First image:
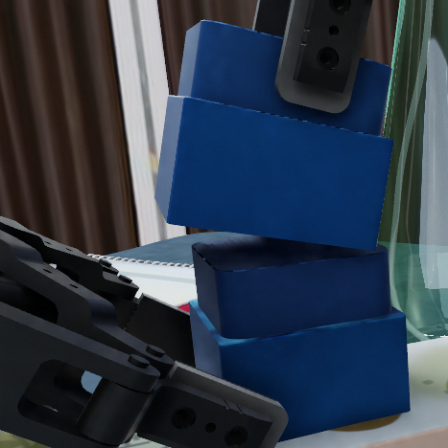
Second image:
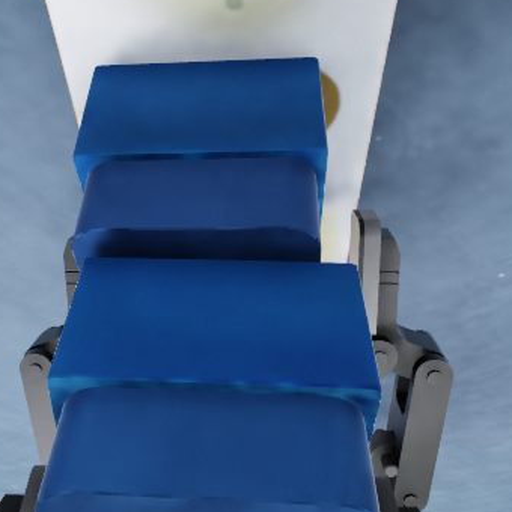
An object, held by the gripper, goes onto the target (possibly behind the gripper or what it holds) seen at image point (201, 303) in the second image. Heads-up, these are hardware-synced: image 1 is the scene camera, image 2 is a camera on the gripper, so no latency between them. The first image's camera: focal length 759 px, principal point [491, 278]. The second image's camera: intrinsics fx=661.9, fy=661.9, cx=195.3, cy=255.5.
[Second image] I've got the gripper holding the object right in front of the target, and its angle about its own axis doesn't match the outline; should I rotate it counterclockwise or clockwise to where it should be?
Rotate it 3.4° counterclockwise.
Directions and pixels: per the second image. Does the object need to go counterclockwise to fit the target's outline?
Yes
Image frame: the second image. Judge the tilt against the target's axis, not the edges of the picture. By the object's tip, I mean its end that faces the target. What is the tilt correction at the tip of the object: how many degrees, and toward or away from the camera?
13.4° toward the camera
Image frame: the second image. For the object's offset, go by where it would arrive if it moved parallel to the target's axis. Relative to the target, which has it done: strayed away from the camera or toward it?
away
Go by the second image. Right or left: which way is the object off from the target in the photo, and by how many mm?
Right, 5 mm
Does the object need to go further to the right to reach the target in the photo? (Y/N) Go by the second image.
N
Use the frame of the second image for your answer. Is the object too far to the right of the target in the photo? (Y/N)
Y
